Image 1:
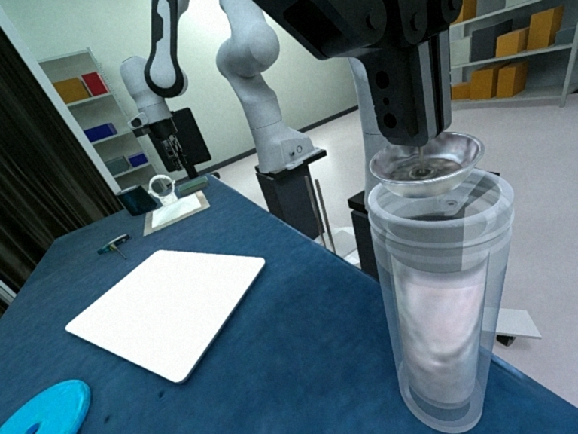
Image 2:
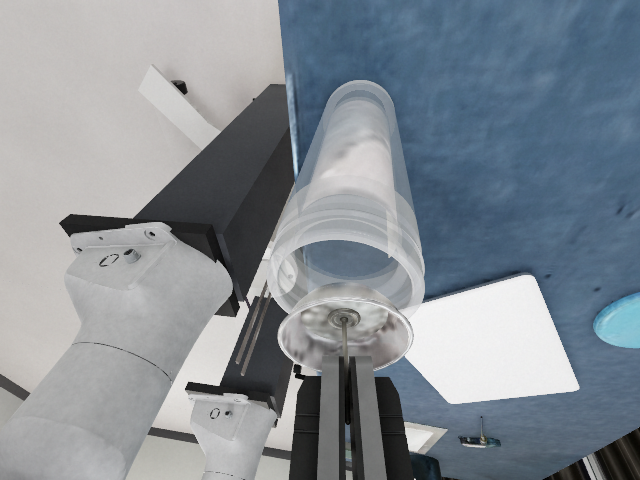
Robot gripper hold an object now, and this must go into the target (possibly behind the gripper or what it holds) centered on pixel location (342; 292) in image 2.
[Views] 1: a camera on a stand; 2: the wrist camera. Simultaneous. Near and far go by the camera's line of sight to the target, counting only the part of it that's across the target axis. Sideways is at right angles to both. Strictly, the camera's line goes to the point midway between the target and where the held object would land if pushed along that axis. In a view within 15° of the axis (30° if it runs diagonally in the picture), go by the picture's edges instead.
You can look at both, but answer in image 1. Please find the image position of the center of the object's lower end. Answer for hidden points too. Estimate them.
(423, 181)

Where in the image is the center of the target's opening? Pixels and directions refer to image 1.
(432, 190)

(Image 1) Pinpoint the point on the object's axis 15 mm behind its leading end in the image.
(421, 154)

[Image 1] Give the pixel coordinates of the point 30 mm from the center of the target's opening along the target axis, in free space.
(431, 130)

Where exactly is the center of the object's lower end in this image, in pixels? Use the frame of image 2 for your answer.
(343, 308)

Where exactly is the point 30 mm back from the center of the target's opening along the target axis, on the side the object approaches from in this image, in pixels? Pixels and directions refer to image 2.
(333, 365)

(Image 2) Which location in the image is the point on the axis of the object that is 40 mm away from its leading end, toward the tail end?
(347, 421)

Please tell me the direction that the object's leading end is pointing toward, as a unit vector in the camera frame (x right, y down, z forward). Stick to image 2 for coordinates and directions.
[0.03, -0.64, 0.77]

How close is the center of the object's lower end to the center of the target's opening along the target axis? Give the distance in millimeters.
5 mm

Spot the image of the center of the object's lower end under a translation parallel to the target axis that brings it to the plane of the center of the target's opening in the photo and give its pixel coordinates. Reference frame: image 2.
(344, 298)

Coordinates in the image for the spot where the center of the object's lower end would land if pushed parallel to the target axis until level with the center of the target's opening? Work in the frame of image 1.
(423, 190)

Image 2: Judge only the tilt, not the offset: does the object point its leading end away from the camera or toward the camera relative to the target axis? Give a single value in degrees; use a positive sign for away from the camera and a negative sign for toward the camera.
1.9

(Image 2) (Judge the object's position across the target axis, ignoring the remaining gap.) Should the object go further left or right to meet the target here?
left

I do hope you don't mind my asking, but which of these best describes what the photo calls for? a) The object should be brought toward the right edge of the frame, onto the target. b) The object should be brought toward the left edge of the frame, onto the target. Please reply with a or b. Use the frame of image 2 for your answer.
b

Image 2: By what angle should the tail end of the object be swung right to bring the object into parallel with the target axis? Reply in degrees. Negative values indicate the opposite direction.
-6.9

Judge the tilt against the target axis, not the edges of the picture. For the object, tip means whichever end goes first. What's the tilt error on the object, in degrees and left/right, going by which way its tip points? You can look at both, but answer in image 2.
6.9° left

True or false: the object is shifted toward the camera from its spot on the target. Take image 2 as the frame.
False

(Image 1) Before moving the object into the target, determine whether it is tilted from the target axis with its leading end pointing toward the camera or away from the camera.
away
